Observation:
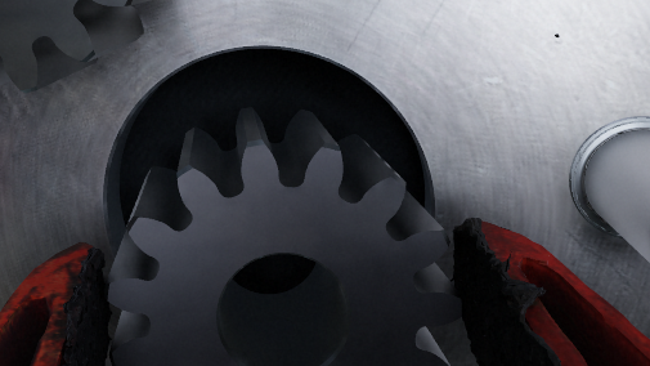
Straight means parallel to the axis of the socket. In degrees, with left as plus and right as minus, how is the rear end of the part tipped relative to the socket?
-7°

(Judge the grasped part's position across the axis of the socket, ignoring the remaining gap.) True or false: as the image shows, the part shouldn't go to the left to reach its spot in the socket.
False

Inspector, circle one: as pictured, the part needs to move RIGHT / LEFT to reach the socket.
Left

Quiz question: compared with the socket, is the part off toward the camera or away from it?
Away from it

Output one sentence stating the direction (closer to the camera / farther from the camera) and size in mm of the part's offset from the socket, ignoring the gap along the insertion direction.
The part is 3.7 mm farther from the camera.

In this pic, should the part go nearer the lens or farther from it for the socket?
Nearer

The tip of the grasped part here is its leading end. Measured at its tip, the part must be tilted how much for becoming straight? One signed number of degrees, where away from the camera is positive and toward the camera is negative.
-4°
